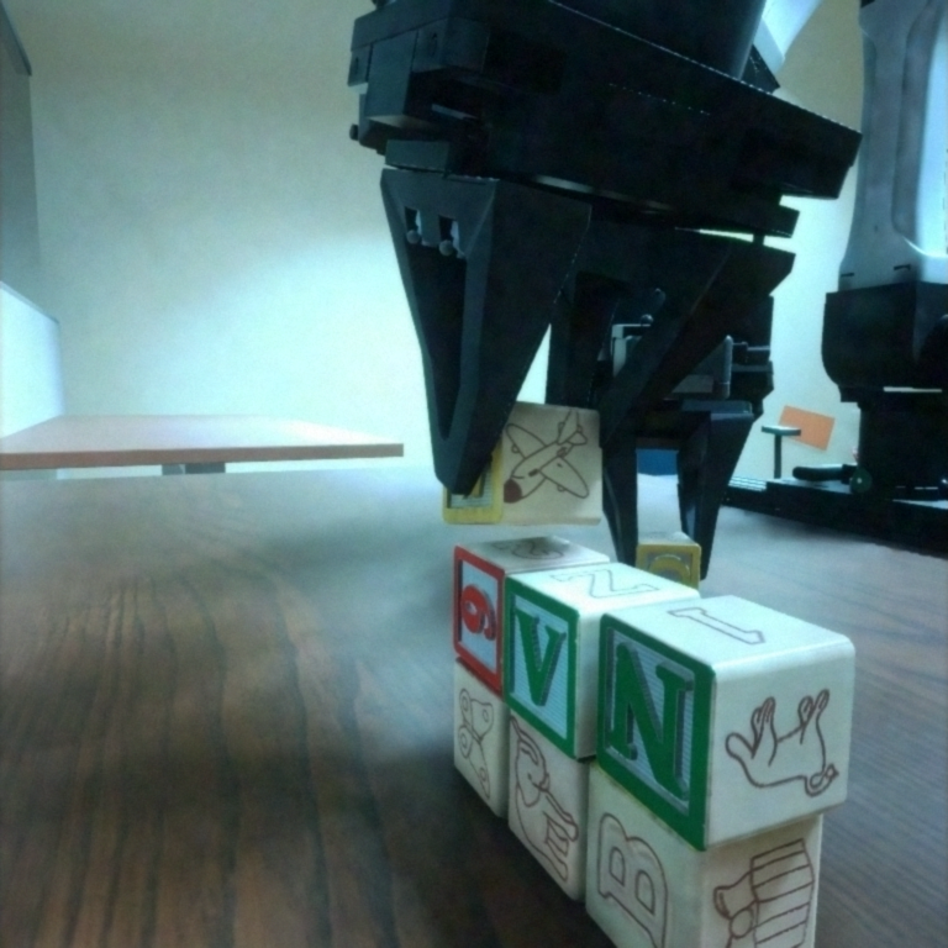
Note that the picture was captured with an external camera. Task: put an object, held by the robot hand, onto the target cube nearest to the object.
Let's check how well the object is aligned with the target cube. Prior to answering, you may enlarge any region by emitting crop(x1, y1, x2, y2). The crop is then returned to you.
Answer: crop(350, 310, 660, 620)
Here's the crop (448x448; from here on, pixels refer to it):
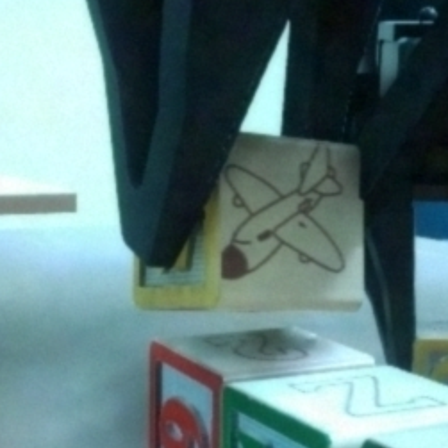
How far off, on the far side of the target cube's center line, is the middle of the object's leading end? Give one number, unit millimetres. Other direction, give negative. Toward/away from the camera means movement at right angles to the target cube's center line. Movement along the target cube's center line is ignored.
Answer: +5.5
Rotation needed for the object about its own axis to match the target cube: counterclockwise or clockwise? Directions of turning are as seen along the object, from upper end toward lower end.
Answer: clockwise
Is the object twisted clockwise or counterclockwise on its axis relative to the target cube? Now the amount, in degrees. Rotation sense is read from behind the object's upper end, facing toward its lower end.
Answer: counterclockwise, 5°
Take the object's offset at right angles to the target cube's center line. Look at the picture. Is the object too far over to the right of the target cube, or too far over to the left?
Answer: left
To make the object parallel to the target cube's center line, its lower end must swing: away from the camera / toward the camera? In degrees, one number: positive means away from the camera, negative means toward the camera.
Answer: +12
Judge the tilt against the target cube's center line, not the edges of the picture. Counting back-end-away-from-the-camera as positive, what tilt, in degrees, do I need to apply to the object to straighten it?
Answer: -12 degrees
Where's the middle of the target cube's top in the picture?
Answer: [259, 346]
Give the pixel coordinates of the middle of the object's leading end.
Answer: [244, 310]
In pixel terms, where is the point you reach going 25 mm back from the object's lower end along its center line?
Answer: [245, 173]
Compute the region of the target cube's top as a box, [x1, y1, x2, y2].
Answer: [148, 324, 379, 373]
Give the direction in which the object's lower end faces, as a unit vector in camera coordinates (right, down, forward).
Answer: [-0.02, 1.00, -0.08]
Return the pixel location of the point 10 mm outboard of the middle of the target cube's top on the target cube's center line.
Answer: [260, 290]
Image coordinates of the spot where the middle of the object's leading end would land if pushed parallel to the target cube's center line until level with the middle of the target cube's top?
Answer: [243, 339]
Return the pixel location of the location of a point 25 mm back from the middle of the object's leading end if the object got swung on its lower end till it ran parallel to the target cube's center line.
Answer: [246, 172]
